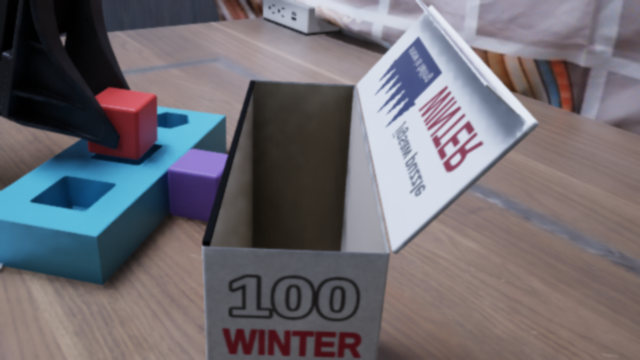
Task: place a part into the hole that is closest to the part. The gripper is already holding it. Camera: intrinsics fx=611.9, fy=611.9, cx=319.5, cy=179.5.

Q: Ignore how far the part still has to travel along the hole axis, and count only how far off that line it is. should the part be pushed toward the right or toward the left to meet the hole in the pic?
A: toward the right
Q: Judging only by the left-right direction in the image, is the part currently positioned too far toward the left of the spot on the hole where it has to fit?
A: Yes
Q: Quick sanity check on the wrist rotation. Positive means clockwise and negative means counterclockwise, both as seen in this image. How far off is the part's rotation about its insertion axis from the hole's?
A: -5°
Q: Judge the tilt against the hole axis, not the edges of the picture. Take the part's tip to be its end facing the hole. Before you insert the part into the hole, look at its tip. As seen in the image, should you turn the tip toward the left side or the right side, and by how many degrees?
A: The right side, 3 degrees
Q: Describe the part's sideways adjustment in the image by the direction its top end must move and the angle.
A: Left, 3°
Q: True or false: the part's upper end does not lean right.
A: false
